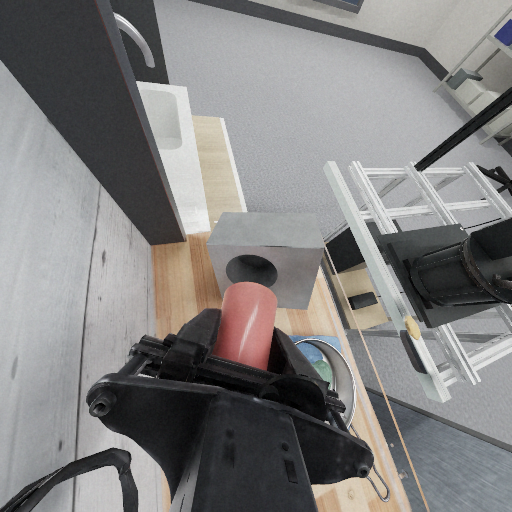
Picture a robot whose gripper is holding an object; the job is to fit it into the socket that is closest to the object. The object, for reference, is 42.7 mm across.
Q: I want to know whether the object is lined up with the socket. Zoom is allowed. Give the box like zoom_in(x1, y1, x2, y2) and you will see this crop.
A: zoom_in(120, 210, 320, 410)
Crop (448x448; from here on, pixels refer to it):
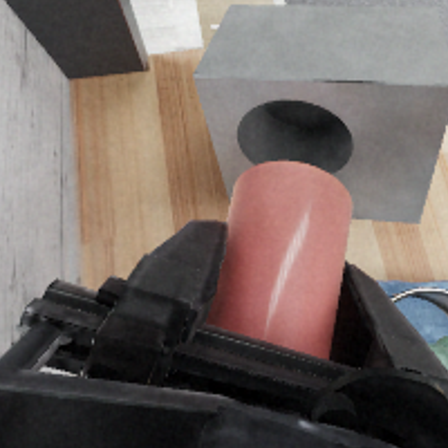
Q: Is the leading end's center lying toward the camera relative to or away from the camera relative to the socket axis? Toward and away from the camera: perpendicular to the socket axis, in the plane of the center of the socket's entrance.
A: Away
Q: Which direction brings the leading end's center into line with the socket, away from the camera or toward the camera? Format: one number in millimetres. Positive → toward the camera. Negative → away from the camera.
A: 4.6
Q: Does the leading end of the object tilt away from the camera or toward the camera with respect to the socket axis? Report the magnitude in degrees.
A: Away, 4°
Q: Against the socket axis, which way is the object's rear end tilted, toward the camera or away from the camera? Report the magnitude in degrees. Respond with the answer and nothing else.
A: Toward, 4°
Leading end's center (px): (292, 202)
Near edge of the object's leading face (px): (299, 161)
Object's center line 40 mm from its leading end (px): (270, 319)
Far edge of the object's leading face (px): (286, 236)
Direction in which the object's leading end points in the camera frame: [0.13, -0.61, 0.78]
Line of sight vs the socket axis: 48°
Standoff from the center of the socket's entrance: 23.4 mm
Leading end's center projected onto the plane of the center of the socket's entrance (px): (300, 152)
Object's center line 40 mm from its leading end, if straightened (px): (272, 323)
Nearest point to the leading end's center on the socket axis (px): (285, 193)
